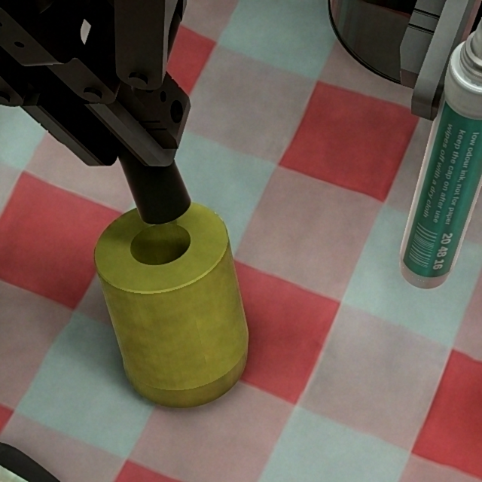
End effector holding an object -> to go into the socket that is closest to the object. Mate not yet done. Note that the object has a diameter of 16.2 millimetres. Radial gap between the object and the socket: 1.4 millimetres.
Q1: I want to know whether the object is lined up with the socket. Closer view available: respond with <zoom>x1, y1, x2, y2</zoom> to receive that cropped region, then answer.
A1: <zoom>60, 140, 230, 310</zoom>
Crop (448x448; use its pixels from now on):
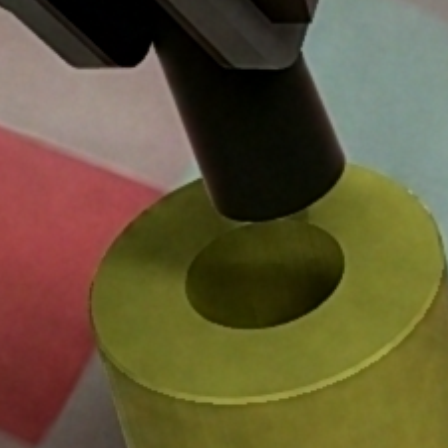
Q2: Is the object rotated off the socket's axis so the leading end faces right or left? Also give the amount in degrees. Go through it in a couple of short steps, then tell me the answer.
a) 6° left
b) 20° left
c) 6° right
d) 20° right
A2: Leading end at (279, 181)
10 mm back along its center line: (251, 111)
If it were straight, that would be at (263, 115)
The difference has a component of 10.2 px left
At about 8.87 px/mm, that's 10.2 / 8.87 = 1.1 mm
Its tail end leans asin(1.1 / 10) = 6° that way, so its leading end points right
Answer: c
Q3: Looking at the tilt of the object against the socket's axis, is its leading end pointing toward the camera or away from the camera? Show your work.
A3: Leading end at (279, 181)
10 mm back along its center line: (251, 111)
If it were straight, that would be at (263, 115)
The difference has a component of 8.0 px away from the camera
At about 5.49 px/mm, that's 8.0 / 5.49 = 1.5 mm
Its tail end leans asin(1.5 / 10) = 9° that way, so its leading end points toward the camera
Answer: Toward
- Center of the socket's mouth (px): (264, 273)
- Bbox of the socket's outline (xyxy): [184, 219, 344, 329]
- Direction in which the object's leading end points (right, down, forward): [0.29, 0.79, 0.55]
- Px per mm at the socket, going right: 8.6
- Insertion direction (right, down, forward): [0.15, 0.73, 0.66]
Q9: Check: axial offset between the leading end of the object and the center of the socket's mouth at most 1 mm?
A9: No
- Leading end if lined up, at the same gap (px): (244, 192)
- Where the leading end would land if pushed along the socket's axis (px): (299, 263)
